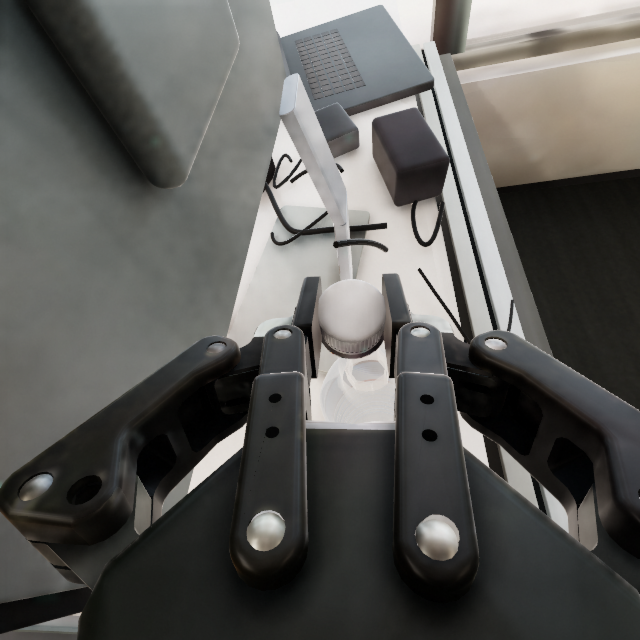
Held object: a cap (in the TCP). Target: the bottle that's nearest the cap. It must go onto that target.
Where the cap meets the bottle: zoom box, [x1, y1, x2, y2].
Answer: [270, 270, 420, 420]
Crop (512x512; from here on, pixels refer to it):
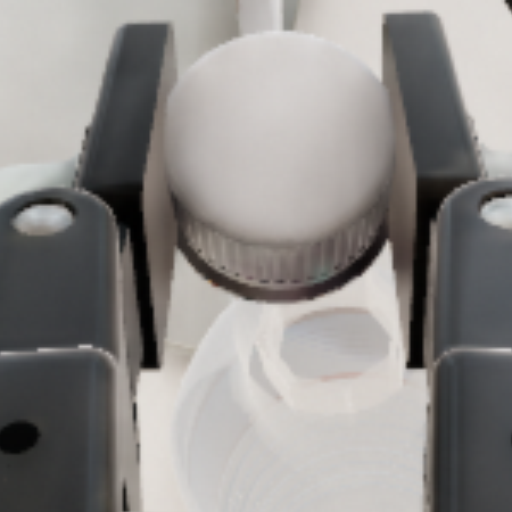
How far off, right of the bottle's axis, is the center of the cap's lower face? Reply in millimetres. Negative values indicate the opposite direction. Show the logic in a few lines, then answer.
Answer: Bottom at (279, 194), bottle at (330, 323)
Gap along the axis ≈ 36.6 mm
Pushed straight on, it lands at (305, 321)
Its miss has a component of 24.4 px left
Scale that way ≈ 7.1 px/mm
Offset = 24.4 / 7.1 = 3.4 mm
So: -3.4
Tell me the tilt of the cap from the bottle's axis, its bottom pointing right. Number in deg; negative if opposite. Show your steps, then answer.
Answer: Bottom at (279, 194)
10 mm back along its center line: (278, 157)
If it were straight, that would be at (270, 149)
The difference has a component of 6.4 px right
At about 9.12 px/mm, that's 6.4 / 9.12 = 0.7 mm
Its upper end leans asin(0.7 / 10) = 4° that way, so its bottom points left
So: -4
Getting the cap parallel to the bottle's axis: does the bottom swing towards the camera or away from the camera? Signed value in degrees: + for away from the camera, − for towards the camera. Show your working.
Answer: If it were straight, the cap would be seen about 30° from end-on
It's seen about 24° from end-on
Its upper end leans 30 - 24 = 6° towards the camera, so its bottom points away from the camera
So: -6
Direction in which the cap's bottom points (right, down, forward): [0.09, 0.42, 0.90]
